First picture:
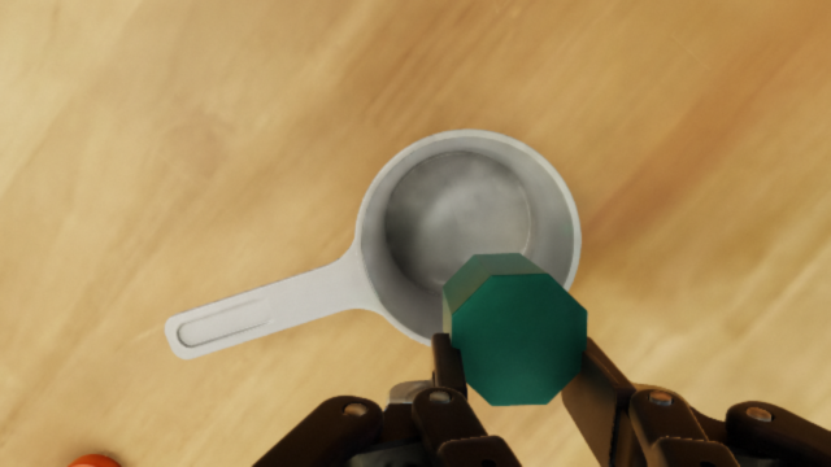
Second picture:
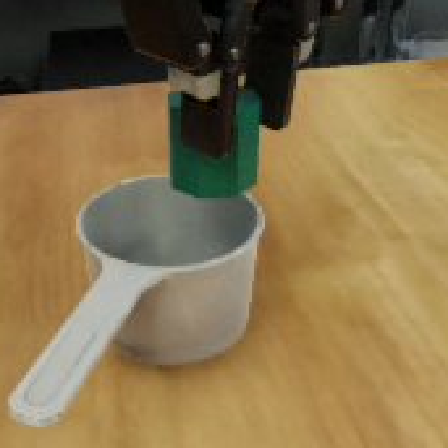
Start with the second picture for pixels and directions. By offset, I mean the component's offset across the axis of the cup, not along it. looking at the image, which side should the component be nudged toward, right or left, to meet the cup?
left

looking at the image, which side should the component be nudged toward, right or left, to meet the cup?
left

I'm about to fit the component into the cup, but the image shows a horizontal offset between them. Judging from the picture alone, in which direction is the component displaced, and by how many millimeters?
Right, 19.7 mm.

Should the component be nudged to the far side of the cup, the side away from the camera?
Yes

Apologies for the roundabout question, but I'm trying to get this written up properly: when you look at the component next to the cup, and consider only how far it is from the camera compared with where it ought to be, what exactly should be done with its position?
Move it farther from the camera

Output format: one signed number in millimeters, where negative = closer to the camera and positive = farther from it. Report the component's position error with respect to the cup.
-5.3
